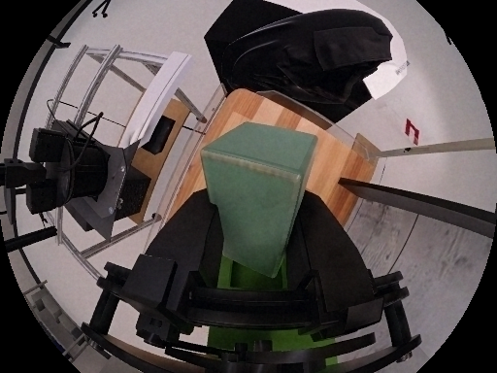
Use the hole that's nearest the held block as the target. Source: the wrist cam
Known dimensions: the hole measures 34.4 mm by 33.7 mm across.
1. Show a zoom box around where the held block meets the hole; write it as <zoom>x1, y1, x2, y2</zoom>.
<zoom>150, 90, 370, 310</zoom>
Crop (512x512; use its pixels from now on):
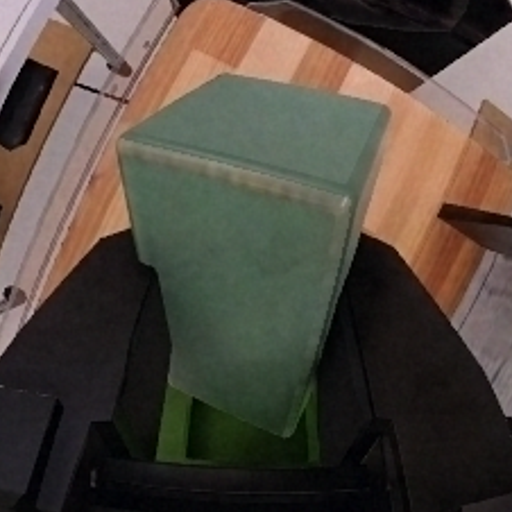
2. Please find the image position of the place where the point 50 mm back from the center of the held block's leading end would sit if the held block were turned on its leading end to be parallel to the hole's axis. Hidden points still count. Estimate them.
(272, 177)
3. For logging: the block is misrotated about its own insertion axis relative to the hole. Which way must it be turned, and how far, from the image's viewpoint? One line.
counterclockwise 25 degrees
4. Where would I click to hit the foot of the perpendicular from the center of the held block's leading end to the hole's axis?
(255, 366)
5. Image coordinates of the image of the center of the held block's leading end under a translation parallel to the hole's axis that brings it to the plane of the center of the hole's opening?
(249, 404)
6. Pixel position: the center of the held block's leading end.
(254, 365)
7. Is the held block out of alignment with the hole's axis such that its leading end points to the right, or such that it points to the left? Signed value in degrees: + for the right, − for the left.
1
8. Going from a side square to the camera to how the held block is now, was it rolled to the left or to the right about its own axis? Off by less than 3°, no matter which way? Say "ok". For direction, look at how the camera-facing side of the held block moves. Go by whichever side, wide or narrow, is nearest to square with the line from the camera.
Left
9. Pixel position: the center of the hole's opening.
(250, 404)
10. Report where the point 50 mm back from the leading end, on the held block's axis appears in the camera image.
(266, 184)
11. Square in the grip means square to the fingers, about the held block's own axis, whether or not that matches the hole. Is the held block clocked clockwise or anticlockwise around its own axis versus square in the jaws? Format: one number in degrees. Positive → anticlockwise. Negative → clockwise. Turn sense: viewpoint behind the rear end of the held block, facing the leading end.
-25
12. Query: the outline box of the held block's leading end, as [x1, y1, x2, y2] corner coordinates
[167, 302, 332, 442]
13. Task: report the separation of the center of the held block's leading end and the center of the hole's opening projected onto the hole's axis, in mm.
19 mm
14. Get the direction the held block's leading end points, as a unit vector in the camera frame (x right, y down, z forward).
[0.01, 0.78, 0.63]
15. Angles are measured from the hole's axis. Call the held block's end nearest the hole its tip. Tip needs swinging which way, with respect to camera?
Toward the camera.
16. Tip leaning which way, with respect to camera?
Away from the camera.
